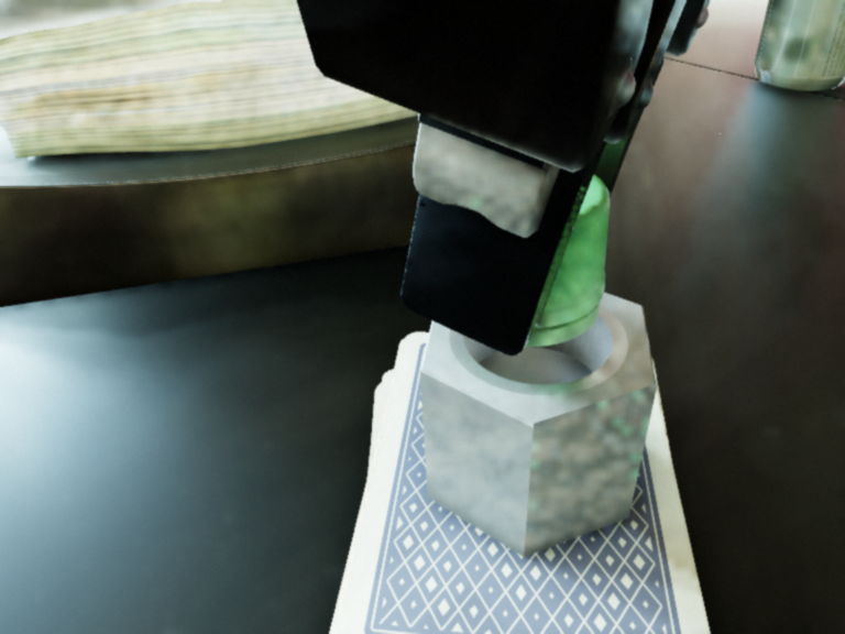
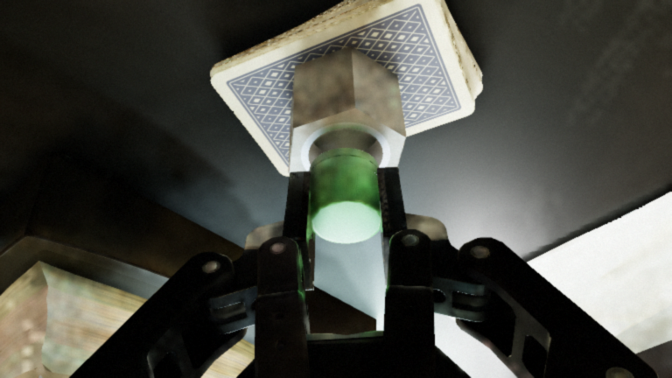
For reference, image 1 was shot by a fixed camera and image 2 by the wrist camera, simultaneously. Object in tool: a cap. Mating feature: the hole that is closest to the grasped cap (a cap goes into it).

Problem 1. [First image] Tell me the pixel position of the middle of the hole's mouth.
(537, 335)

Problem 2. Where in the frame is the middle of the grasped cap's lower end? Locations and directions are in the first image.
(527, 304)

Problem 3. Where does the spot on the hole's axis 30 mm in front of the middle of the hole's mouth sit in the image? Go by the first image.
(547, 182)

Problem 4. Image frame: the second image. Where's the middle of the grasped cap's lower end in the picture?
(344, 172)

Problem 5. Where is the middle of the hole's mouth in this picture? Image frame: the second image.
(345, 155)

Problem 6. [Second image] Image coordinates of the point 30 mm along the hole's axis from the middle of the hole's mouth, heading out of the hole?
(348, 221)

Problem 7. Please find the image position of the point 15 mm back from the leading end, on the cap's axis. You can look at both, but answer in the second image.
(345, 205)

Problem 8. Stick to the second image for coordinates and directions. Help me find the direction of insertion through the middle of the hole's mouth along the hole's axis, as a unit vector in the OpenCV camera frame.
[-0.02, -0.74, 0.67]

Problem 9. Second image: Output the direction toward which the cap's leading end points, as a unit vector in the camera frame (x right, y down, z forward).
[-0.02, -0.76, 0.65]

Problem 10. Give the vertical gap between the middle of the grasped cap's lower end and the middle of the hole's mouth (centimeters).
0.56

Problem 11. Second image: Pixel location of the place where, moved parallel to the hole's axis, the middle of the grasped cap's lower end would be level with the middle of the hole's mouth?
(343, 160)

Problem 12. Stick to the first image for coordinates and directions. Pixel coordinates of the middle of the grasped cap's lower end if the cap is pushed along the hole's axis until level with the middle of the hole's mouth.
(525, 329)

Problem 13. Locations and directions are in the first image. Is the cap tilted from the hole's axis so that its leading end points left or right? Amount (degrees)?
2° right

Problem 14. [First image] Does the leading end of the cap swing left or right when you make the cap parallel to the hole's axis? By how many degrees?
2° left

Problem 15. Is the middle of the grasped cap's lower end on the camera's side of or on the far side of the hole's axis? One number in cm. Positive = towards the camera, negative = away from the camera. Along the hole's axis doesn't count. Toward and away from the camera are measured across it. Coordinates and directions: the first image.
-0.15

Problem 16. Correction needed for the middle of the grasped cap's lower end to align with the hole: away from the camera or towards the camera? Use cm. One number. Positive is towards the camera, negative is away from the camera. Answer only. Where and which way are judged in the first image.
0.15

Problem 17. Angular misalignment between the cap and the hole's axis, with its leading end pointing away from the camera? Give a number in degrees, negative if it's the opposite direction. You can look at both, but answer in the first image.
-1

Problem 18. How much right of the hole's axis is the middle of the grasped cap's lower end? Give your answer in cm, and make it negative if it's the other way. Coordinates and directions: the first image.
-0.21

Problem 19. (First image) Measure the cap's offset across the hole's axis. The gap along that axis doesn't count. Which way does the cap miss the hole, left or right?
left

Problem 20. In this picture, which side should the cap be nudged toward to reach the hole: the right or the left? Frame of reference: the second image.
It should be nudged toward the right.

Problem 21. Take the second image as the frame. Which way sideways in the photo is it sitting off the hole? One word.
left
